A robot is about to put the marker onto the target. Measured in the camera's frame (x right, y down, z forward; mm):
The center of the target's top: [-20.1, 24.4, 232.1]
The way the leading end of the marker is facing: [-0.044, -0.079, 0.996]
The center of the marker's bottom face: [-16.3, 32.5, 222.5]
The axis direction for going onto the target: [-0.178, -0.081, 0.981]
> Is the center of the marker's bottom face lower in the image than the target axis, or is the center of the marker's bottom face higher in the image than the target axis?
lower
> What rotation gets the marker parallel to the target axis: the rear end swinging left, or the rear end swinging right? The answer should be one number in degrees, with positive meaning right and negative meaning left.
7.7
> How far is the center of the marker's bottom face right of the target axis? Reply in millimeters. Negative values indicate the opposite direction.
2
